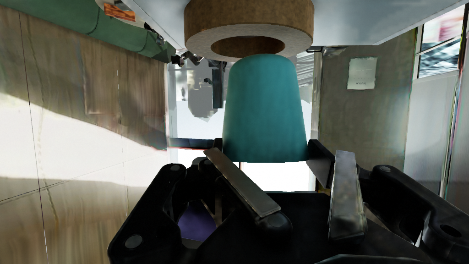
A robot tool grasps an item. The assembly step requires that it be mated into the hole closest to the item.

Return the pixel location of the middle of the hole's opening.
[247, 48]
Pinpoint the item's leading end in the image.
[261, 63]
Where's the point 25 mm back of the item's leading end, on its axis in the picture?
[262, 91]
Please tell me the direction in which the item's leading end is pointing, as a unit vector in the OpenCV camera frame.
[-0.01, -1.00, 0.05]
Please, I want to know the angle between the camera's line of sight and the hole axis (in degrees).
74.2°
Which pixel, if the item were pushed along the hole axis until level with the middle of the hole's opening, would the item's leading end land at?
[261, 47]
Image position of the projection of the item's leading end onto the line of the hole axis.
[247, 64]
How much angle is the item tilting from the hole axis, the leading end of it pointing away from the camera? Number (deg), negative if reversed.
9.4
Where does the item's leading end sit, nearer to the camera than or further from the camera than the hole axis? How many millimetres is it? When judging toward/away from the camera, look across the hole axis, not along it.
Unclear from this view: somewhere between 12.0 mm nearer and 1.0 mm further. I'd look again from closer, or from another side.
